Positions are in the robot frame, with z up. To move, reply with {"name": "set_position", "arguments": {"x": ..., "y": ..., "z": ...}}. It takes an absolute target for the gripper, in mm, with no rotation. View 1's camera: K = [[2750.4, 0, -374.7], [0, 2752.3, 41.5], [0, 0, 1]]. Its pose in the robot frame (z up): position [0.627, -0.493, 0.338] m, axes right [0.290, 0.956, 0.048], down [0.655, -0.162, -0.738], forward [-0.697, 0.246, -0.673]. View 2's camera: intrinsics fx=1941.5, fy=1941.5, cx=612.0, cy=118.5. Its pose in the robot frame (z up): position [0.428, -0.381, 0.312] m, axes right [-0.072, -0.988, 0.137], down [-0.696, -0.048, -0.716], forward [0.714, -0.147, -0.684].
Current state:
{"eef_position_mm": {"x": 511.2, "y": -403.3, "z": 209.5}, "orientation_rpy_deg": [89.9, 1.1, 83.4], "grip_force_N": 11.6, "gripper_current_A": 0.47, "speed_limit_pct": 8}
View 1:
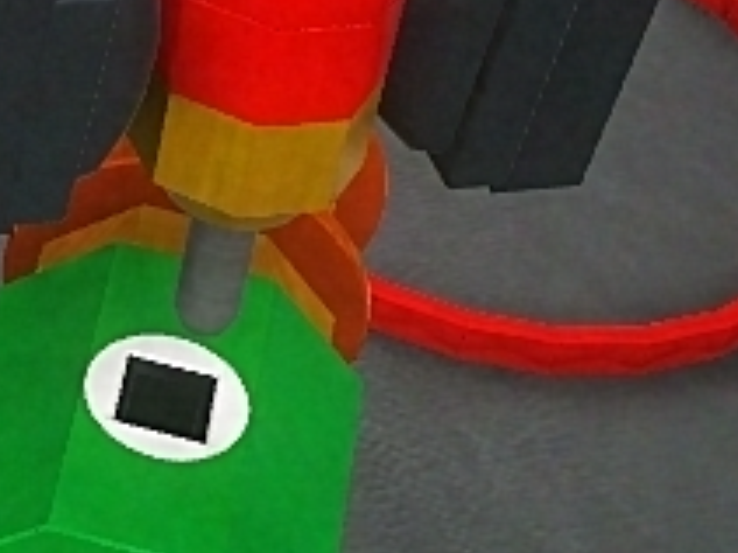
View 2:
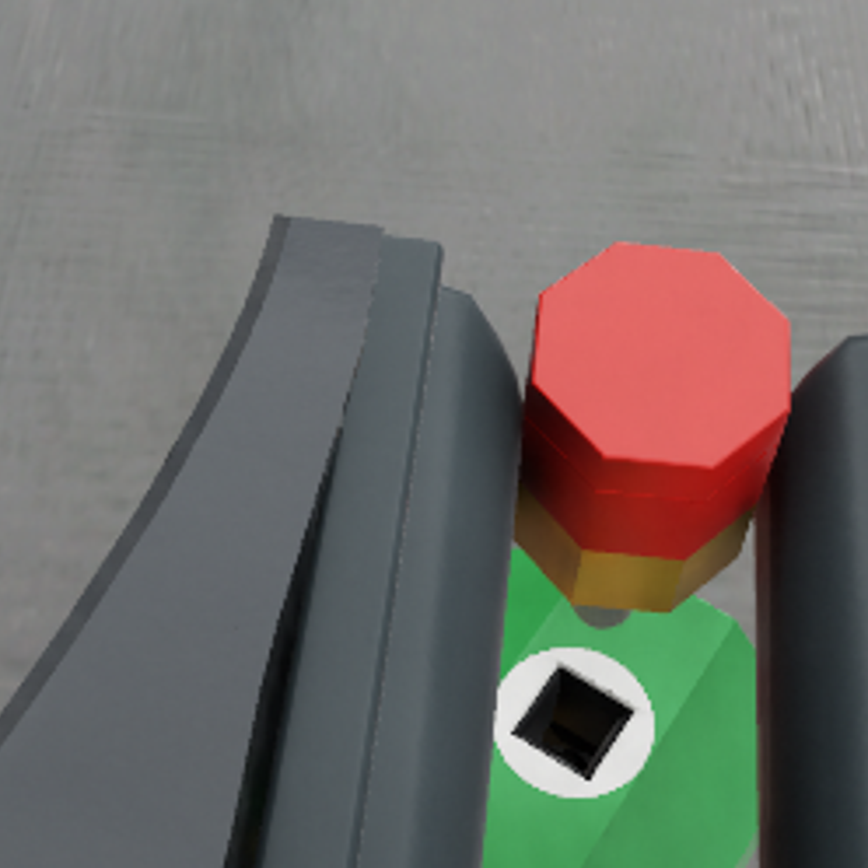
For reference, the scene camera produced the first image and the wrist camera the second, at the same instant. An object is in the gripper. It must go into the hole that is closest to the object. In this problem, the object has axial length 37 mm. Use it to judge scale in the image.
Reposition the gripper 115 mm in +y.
{"name": "set_position", "arguments": {"x": 511.2, "y": -288.3, "z": 209.5}}
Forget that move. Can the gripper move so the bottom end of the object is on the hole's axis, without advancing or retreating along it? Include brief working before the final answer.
Now at {"x": 511.2, "y": -403.3, "z": 209.5}
Move by {"x": -2.8, "y": 0.7, "z": 0.0}
x: 511.2 - 2.8 = 508.4
y: -403.3 + 0.7 = -402.6
z: 209.5 + 0.0 = 209.5
So: {"name": "set_position", "arguments": {"x": 508.4, "y": -402.6, "z": 209.5}}
